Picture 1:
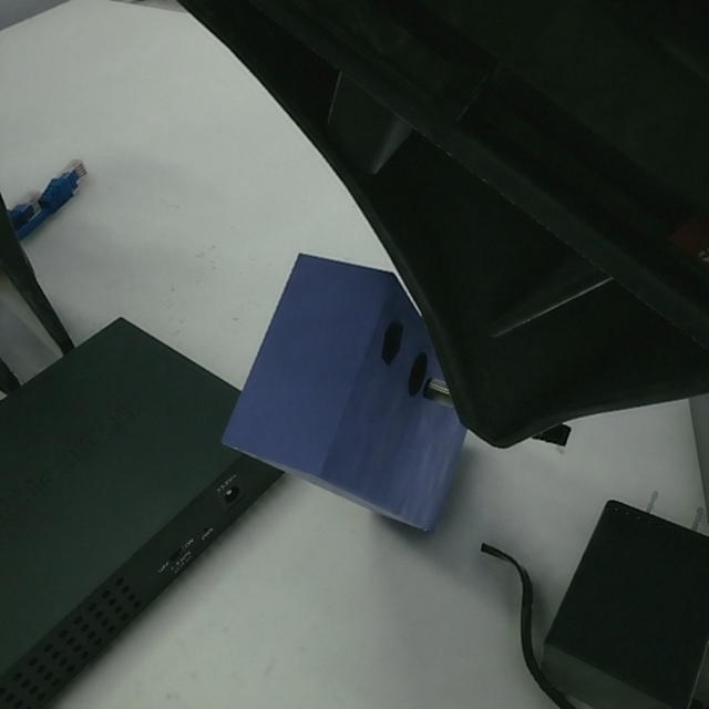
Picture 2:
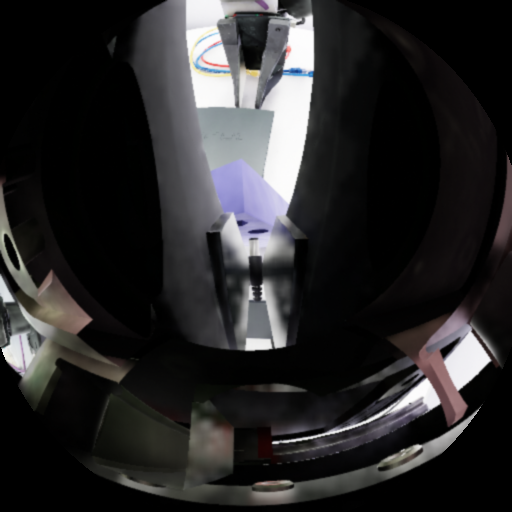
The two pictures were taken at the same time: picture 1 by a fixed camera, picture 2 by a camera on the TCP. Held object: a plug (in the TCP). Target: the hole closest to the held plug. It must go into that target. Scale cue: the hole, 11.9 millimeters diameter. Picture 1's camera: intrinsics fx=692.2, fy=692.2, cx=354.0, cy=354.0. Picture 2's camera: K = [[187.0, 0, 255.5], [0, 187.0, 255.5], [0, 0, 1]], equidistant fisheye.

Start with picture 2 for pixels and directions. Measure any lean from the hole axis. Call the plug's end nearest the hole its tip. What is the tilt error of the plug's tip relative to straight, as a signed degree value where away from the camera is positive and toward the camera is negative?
-6°

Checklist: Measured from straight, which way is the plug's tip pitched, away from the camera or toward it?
The tip is pitched 6° toward the camera.
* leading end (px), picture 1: (426, 387)
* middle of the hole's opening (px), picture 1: (418, 374)
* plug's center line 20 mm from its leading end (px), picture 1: (502, 414)
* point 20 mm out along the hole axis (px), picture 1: (493, 394)
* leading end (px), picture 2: (253, 238)
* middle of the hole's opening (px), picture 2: (258, 231)
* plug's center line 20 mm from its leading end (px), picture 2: (255, 273)
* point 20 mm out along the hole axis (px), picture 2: (260, 266)
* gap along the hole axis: 3.5 mm
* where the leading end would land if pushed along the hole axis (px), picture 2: (253, 232)
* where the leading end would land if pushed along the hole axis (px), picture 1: (413, 383)
